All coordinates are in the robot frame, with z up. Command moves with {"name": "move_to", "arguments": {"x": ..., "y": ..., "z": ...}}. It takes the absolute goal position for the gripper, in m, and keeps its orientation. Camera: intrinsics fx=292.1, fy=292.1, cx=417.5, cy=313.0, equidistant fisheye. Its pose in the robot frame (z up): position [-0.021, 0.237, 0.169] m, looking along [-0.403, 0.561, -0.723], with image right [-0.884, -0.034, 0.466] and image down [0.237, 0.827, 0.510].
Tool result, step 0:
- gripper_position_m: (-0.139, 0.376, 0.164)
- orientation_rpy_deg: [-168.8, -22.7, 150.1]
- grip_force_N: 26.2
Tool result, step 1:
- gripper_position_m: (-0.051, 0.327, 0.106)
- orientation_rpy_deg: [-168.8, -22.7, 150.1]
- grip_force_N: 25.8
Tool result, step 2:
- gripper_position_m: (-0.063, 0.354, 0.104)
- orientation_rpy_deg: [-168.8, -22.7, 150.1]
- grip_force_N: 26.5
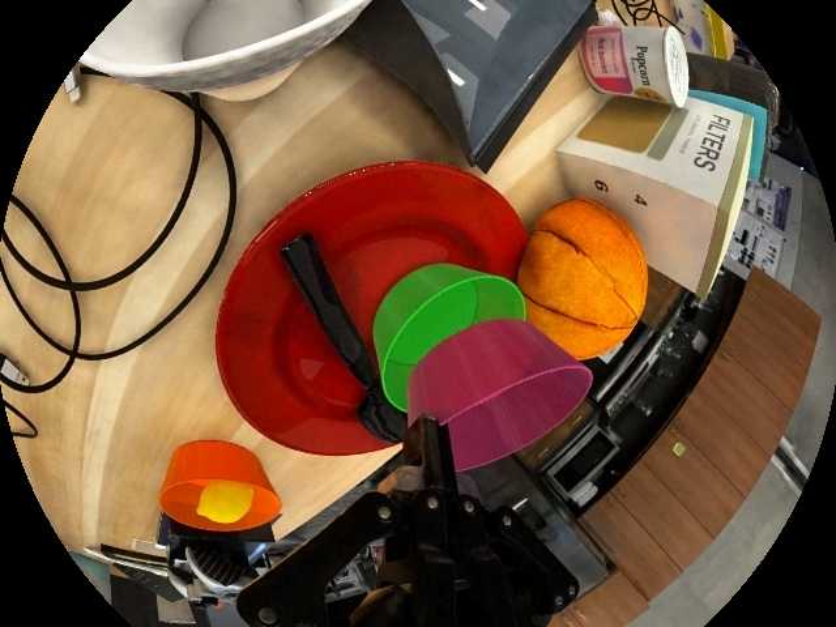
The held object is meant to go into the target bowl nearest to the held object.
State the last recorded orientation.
[-168.8, -22.7, 150.1]

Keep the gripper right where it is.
{"name": "move_to", "arguments": {"x": -0.063, "y": 0.354, "z": 0.104}}

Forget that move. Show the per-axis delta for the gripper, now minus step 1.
(-0.012, 0.027, -0.002)
